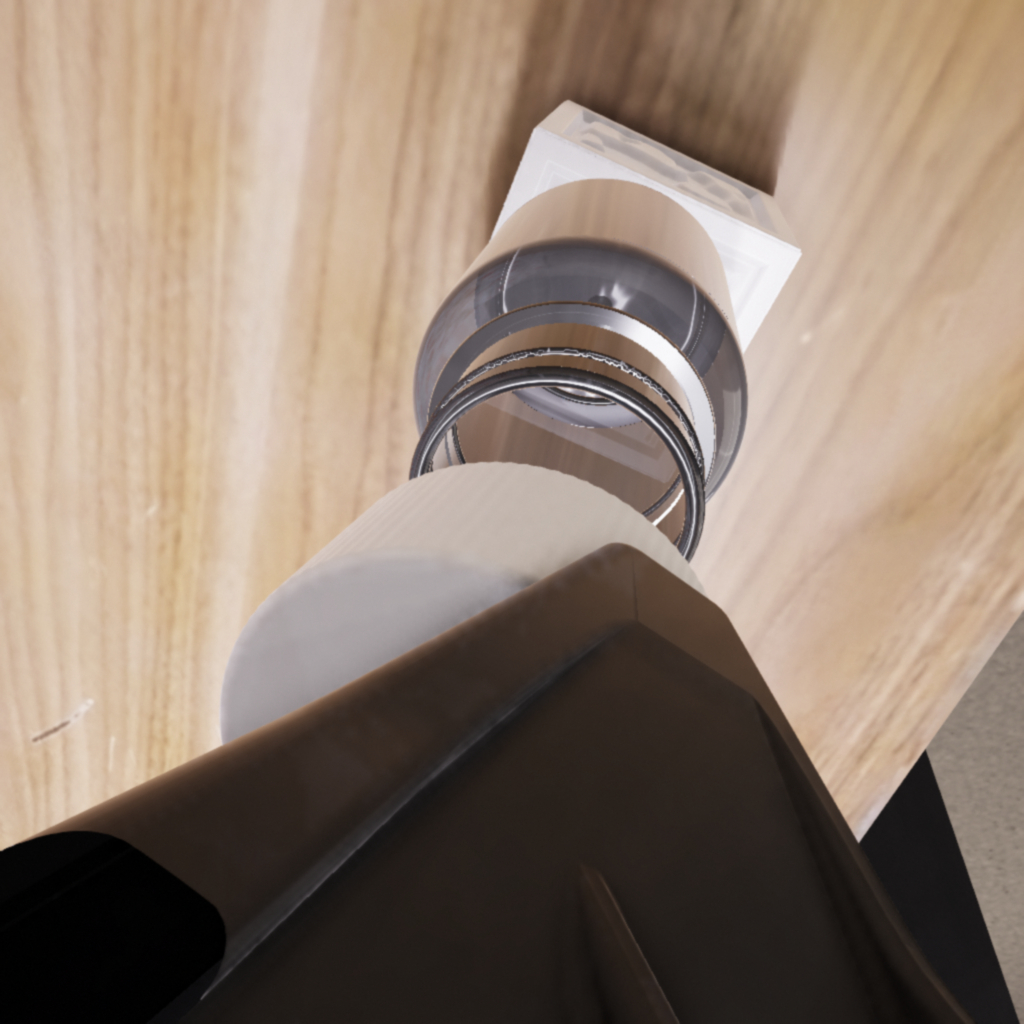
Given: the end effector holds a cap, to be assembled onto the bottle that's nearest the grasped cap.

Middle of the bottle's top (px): [552, 512]
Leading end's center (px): [514, 658]
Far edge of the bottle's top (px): [524, 630]
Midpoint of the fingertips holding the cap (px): [470, 712]
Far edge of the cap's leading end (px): [475, 811]
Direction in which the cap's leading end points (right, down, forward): [0.28, -0.36, 0.89]
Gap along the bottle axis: 22.9 mm
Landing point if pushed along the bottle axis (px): [544, 530]

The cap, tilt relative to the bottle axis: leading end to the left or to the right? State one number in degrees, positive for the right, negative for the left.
9

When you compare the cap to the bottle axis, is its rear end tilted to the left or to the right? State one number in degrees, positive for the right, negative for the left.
-9

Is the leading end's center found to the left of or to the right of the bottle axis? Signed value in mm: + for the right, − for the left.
-0.3

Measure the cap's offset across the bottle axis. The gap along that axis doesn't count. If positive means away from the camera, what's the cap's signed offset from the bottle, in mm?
+2.5 mm

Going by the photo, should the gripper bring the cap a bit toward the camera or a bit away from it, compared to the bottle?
A bit toward the camera, 2.5 mm.

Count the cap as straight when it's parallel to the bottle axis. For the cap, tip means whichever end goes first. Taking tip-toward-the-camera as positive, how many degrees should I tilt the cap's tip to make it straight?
6 degrees

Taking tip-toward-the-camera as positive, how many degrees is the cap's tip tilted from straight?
-6 degrees
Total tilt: 10 deg
